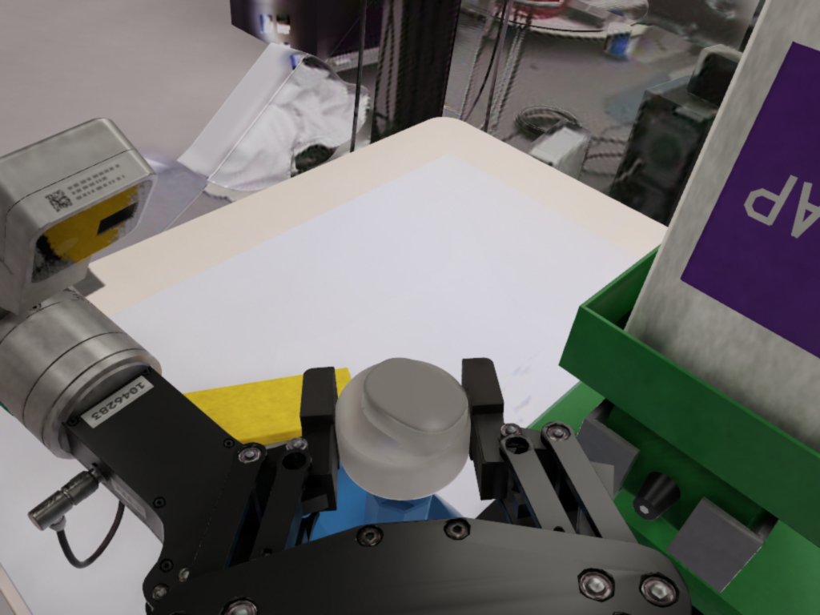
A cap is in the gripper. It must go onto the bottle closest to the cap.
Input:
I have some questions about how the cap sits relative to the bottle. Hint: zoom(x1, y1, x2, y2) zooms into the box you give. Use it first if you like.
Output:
zoom(300, 350, 520, 570)
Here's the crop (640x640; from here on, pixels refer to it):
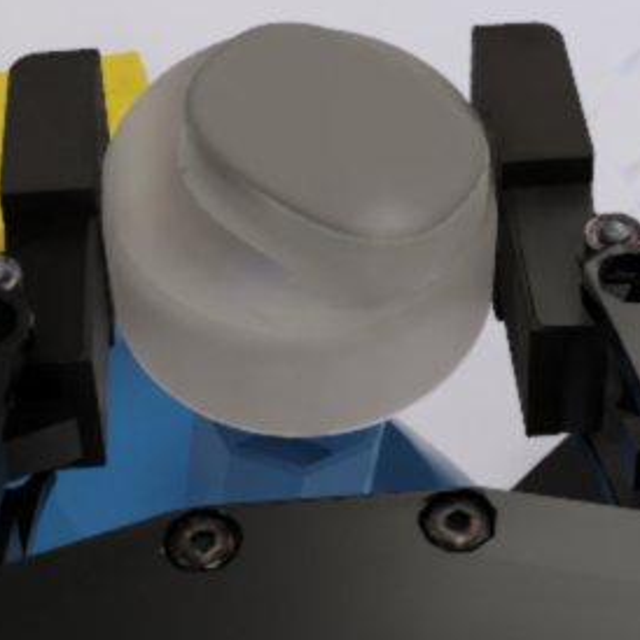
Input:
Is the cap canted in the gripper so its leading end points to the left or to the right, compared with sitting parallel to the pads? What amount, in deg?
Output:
0 degrees
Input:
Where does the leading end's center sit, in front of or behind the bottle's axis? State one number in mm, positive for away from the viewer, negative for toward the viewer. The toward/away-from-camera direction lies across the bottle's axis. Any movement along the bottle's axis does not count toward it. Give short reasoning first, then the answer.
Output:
Leading end at (302, 269), bottle at (295, 388)
Gap along the axis ≈ 16.1 mm
Pushed straight on, it lands at (287, 372)
Its miss has a component of 13.9 px away from the viewer
Scale that way ≈ 9.21 px/mm
Offset = 13.9 / 9.21 = 1.5 mm
Final answer: +1.5
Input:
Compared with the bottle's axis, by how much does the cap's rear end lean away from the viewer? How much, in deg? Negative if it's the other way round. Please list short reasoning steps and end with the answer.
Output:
Leading end at (302, 269)
20 mm back along its center line: (296, 125)
If it were straight, that would be at (325, 120)
The difference has a component of 7.4 px toward the viewer
At about 9.38 px/mm, that's 7.4 / 9.38 = 0.8 mm
Its rear end leans asin(0.8 / 20) = 2° that way, so its leading end points away from the viewer
Final answer: -2
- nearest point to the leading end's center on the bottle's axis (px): (311, 284)
